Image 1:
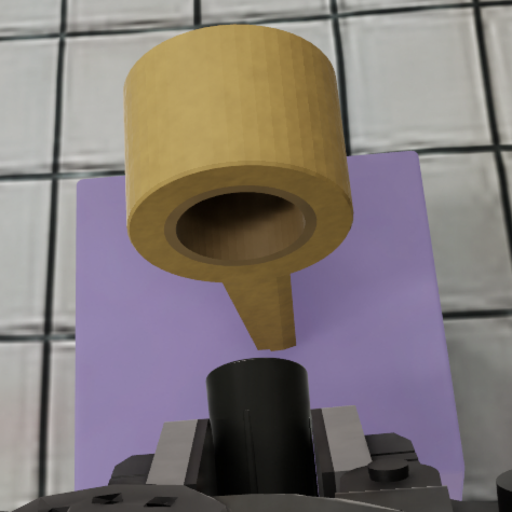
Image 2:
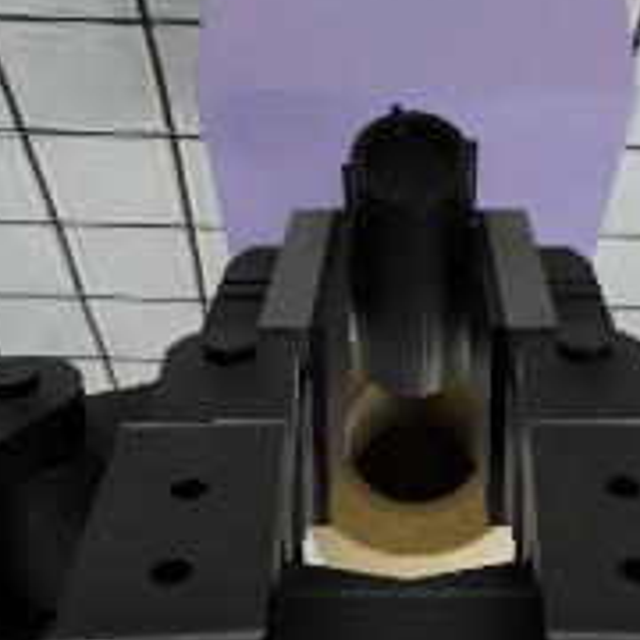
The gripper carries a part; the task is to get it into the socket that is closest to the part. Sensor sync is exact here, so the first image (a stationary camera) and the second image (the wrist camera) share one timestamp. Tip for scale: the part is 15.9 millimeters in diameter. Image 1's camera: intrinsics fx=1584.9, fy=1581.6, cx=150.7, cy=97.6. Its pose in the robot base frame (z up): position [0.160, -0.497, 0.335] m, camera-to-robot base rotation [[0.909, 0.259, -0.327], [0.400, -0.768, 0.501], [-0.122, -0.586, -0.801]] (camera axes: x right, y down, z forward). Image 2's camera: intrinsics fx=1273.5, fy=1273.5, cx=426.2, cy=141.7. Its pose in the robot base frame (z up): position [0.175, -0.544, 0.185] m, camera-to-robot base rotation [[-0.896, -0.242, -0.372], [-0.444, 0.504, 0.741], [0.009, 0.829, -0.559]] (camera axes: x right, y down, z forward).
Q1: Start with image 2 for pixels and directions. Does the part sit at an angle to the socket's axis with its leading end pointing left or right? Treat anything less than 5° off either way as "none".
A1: none
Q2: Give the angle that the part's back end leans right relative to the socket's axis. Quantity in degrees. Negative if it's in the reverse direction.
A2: 0
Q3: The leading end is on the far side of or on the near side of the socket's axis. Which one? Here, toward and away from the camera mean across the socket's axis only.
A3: far side
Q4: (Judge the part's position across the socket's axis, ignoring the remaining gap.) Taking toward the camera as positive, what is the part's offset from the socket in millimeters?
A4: -2.9 mm
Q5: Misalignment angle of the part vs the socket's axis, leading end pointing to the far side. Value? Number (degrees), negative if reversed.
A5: -5
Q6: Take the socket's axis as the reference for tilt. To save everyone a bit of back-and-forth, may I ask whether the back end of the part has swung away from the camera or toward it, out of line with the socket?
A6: Away
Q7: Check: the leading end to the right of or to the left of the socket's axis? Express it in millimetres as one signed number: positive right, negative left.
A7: -0.6
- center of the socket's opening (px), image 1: [240, 227]
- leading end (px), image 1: [256, 376]
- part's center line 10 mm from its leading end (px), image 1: [261, 438]
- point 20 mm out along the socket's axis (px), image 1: [249, 336]
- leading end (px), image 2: [411, 345]
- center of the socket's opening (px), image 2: [415, 434]
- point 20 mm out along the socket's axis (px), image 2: [415, 381]
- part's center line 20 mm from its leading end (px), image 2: [411, 264]
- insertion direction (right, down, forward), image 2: [-0.01, 0.56, 0.83]
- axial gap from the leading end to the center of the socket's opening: 25.5 mm
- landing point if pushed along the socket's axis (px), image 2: [411, 416]
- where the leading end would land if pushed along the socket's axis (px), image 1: [245, 236]
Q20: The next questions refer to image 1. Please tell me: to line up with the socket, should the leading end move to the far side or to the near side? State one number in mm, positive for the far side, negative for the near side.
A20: -2.9
